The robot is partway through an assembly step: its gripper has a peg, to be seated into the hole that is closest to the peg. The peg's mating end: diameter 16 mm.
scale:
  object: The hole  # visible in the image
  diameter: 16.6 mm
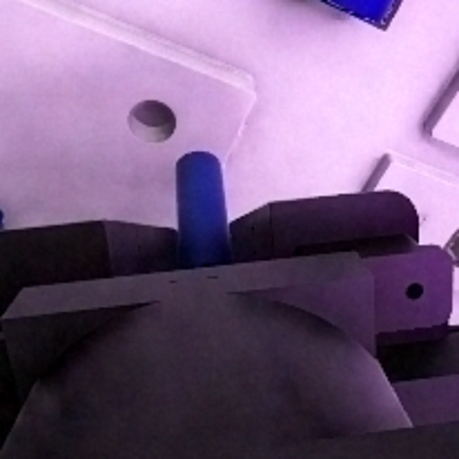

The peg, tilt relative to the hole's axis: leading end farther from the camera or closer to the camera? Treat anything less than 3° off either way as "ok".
closer
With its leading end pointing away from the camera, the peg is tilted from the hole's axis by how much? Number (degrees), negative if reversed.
-11.8
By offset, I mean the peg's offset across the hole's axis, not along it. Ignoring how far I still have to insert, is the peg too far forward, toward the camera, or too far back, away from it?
It's too far back.
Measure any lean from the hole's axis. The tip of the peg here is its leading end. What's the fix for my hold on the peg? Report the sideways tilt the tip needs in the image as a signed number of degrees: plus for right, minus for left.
2.0°
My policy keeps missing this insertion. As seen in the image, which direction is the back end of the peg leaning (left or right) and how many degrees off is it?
Right, 2.0 degrees
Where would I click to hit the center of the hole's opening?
(152, 122)
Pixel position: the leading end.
(198, 167)
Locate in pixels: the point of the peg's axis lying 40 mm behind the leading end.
(205, 257)
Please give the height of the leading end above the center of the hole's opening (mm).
18.8 mm
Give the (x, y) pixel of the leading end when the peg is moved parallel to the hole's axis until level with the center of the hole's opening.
(197, 142)
